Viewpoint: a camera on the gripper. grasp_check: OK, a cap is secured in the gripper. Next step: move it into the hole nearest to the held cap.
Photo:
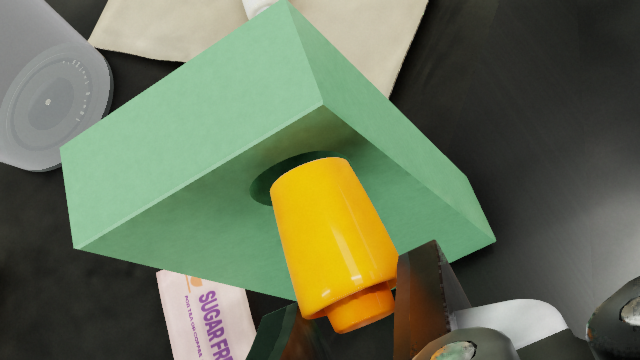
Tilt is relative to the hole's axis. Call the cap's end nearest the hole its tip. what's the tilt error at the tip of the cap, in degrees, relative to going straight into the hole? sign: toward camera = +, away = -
+7.8°
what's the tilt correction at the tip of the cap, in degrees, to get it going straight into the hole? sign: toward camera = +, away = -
-7.8°
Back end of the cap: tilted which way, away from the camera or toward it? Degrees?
Away from the camera, 7.8°
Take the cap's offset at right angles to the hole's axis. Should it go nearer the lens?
No
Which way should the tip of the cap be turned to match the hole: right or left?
Right
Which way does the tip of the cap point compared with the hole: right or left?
Left
